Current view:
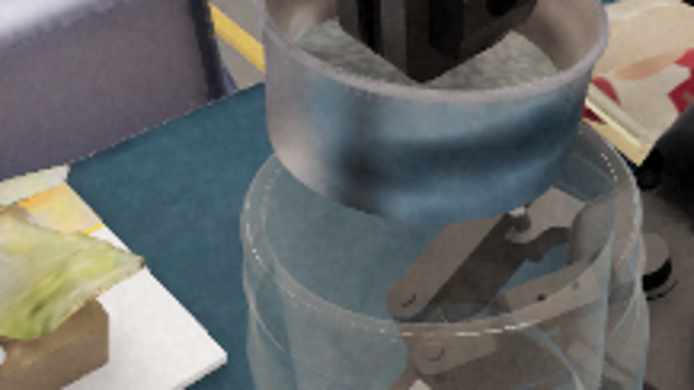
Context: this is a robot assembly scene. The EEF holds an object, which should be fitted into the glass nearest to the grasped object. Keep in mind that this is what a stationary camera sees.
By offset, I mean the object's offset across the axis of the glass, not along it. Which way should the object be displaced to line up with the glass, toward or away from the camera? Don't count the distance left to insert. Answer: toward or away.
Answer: toward

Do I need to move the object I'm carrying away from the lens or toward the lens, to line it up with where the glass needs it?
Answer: I need to move it toward the lens.

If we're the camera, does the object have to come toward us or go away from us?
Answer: toward us

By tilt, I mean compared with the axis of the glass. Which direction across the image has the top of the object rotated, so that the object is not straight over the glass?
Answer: Right

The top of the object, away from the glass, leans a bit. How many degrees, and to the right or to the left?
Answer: 8° to the right

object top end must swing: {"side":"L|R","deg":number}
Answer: {"side":"L","deg":8}

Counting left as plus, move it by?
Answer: -2.3 mm

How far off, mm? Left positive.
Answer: 2.3 mm

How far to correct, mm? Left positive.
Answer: -2.3 mm
